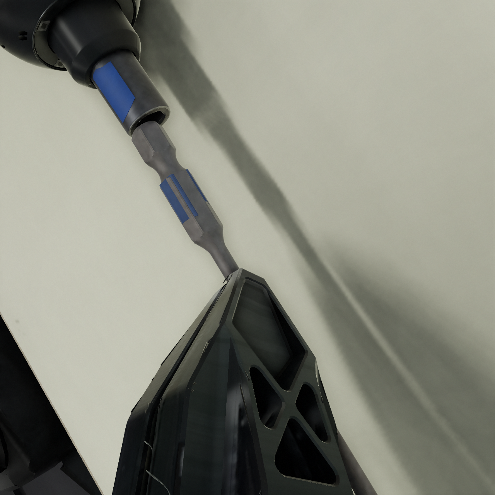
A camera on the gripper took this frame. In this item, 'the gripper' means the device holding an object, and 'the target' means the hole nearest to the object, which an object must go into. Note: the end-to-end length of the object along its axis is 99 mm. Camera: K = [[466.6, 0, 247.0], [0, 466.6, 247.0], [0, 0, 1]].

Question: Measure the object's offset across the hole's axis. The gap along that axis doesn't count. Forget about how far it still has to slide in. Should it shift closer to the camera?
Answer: No
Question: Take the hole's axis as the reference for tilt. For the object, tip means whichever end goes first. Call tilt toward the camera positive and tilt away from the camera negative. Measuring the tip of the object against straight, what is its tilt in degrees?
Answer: -2.7°
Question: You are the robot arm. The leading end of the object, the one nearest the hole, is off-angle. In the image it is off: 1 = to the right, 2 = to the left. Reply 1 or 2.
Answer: 1
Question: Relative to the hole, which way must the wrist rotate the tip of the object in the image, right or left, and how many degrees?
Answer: Left, 2.6 degrees
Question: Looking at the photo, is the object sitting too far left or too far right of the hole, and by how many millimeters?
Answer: Too far left, 1.7 mm
